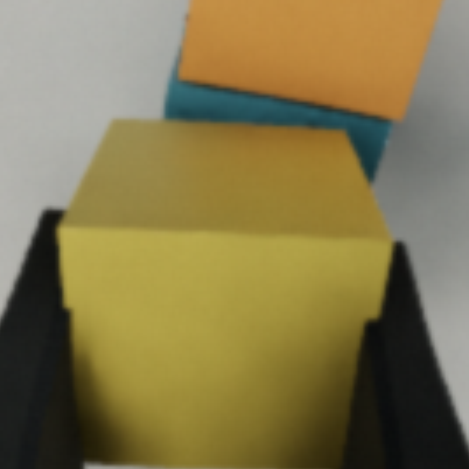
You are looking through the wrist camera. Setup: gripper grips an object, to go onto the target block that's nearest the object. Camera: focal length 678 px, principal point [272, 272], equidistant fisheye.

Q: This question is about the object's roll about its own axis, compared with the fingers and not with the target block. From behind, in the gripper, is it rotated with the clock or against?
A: against
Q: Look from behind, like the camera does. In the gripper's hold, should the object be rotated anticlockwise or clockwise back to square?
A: It should be rotated clockwise by 2 degrees.
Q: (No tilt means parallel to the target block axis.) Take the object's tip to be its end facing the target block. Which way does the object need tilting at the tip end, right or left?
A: Right
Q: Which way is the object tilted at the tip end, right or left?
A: Left
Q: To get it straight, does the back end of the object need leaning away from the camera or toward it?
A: Away from the camera
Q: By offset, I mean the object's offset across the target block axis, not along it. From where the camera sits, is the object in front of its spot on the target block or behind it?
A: behind
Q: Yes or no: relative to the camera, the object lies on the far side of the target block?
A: Yes
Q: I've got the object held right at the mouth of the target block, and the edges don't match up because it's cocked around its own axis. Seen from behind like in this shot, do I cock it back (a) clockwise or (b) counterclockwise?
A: a
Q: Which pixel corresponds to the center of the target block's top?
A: [259, 197]
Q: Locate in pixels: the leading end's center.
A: [223, 227]
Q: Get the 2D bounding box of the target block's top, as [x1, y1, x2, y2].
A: [143, 81, 394, 292]
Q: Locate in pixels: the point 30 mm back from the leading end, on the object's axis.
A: [220, 325]
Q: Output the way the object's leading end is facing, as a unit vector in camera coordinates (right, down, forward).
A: [-0.05, -0.52, 0.85]
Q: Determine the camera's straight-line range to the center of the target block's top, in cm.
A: 12.7 cm
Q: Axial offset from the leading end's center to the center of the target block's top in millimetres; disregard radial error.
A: 7.5 mm
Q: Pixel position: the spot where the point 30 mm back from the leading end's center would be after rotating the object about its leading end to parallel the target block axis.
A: [213, 348]
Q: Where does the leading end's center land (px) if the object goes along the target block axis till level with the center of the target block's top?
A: [225, 204]
